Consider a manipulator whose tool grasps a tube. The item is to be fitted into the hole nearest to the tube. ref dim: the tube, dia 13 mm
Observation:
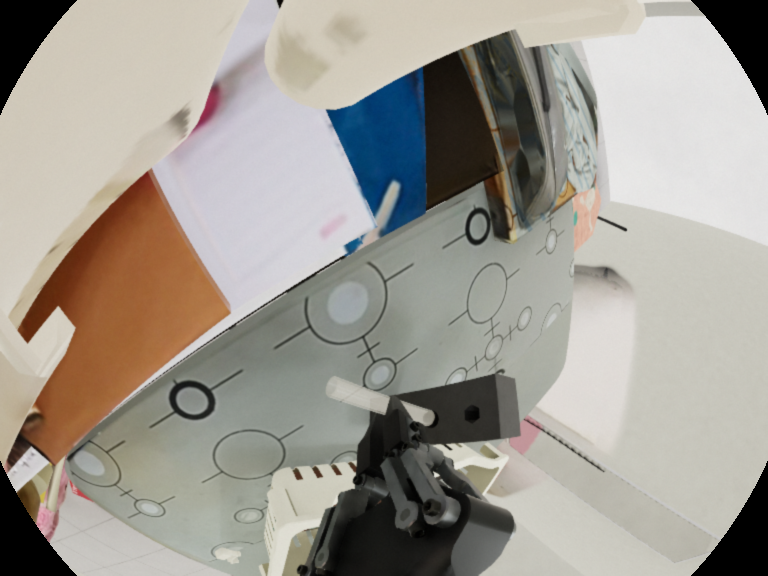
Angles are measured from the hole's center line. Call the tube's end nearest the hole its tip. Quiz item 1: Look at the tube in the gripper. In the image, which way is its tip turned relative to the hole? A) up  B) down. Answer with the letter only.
B
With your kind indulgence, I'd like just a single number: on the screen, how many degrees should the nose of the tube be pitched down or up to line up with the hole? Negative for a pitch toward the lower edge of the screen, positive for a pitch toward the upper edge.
+8°
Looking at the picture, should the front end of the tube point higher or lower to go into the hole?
higher
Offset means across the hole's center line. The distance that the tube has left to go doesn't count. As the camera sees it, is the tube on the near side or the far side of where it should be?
the far side
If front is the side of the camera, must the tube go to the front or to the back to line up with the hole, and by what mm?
To the front, 2 mm.
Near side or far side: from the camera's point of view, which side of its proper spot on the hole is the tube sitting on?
Far side
